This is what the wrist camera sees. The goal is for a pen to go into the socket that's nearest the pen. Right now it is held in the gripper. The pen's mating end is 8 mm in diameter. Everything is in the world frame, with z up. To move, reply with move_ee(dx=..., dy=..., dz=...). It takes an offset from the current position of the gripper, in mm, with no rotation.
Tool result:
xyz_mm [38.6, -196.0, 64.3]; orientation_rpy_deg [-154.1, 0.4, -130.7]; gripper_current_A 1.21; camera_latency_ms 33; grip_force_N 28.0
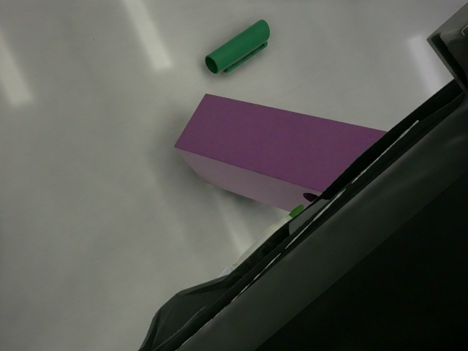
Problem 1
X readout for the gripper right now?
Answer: 38.6 mm
